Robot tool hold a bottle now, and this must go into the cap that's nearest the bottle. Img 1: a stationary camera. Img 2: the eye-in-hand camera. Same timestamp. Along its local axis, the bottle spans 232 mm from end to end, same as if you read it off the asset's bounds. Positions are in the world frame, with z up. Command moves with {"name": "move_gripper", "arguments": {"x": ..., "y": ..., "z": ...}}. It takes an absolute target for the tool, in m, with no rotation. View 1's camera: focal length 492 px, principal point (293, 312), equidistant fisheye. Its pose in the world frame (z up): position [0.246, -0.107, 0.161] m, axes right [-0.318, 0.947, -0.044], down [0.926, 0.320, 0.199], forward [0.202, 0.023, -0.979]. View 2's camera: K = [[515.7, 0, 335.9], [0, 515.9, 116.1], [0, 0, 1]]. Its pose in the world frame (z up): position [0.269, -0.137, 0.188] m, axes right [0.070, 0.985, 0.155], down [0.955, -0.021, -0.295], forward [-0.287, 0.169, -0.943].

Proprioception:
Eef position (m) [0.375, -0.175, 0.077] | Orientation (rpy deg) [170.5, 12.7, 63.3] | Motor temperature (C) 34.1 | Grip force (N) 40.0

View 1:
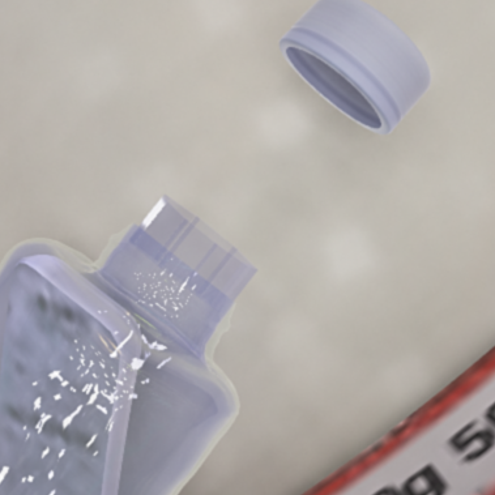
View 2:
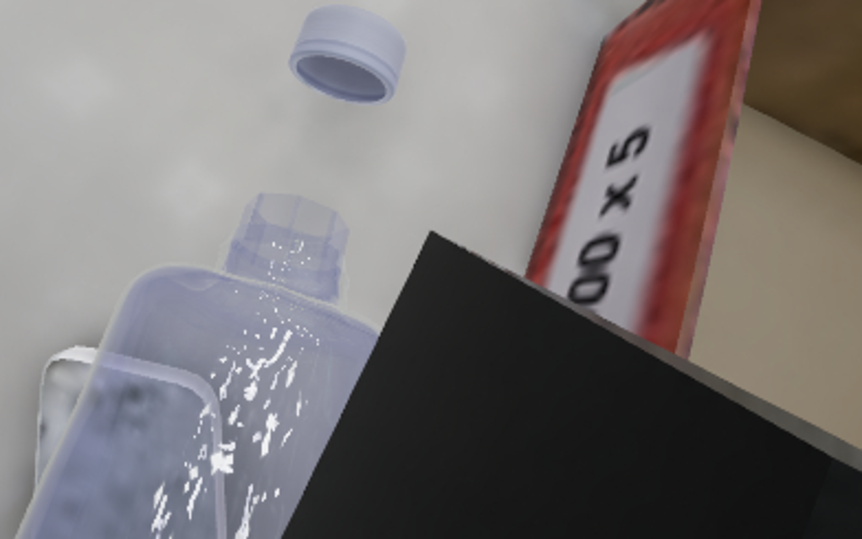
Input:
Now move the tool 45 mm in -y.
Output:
{"name": "move_gripper", "arguments": {"x": 0.375, "y": -0.220, "z": 0.077}}
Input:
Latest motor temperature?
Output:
34.1 C
